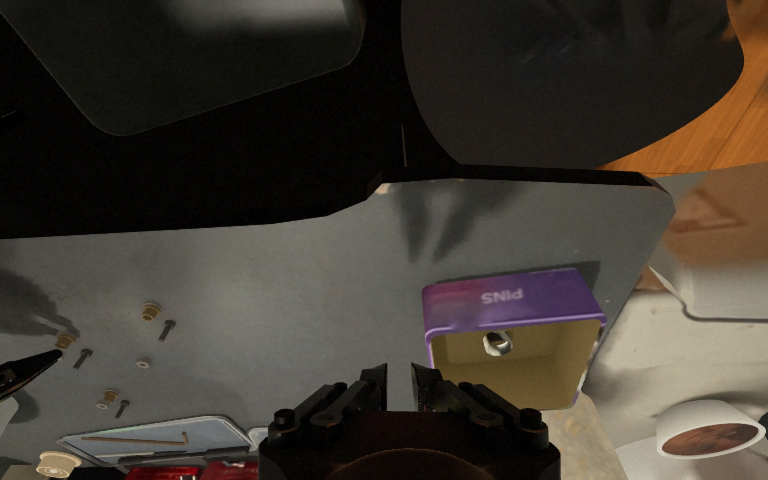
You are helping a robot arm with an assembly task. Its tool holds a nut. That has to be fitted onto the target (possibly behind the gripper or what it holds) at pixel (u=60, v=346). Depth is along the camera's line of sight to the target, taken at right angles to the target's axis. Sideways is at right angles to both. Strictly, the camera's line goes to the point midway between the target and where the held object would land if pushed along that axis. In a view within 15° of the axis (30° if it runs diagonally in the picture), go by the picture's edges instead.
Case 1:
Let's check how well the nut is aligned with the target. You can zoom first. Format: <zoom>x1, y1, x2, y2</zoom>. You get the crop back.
<zoom>20, 310, 120, 410</zoom>
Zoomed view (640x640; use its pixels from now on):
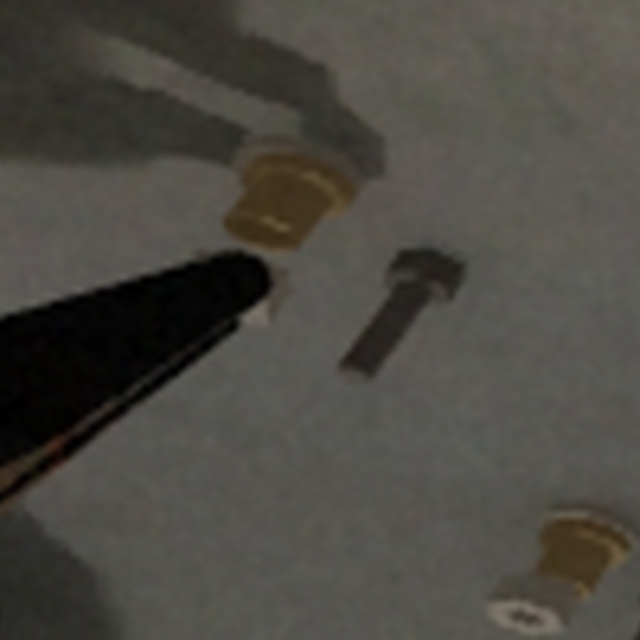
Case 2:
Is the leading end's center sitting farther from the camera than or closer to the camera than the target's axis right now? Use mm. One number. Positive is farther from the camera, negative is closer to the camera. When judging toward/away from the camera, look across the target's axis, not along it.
-4.8
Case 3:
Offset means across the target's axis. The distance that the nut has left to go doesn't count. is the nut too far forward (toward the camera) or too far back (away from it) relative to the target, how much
too far forward, 4.8 mm
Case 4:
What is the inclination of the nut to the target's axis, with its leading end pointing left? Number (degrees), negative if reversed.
2
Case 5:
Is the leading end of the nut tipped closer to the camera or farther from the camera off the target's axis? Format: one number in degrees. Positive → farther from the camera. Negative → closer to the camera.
-4
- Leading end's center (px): (245, 270)
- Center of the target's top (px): (261, 233)
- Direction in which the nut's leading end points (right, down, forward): [0.03, -0.69, 0.73]
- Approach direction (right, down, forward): [0.00, -0.63, 0.77]
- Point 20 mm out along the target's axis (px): (161, 358)
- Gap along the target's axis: 7.7 mm
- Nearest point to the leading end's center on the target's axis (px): (223, 280)
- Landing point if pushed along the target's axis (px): (282, 223)
